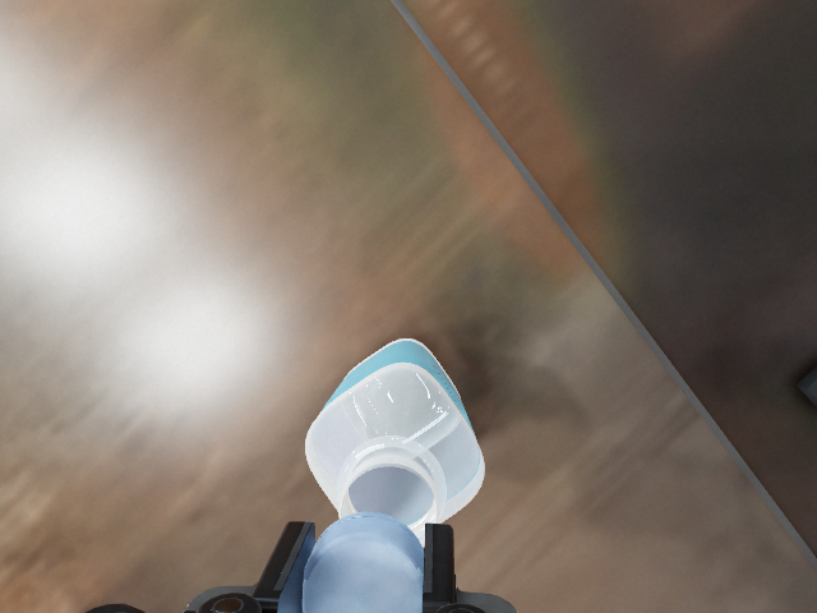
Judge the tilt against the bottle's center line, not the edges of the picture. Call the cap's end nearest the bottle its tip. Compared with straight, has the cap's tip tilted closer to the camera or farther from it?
Farther from the camera.

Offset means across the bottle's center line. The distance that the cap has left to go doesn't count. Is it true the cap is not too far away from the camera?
No

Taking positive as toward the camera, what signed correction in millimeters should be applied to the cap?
+14.4 mm

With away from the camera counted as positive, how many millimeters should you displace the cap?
-14.4 mm

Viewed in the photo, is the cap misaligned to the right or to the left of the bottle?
Left

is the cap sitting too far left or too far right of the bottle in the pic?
too far left

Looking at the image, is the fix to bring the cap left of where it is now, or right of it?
The fix is to bring it right.
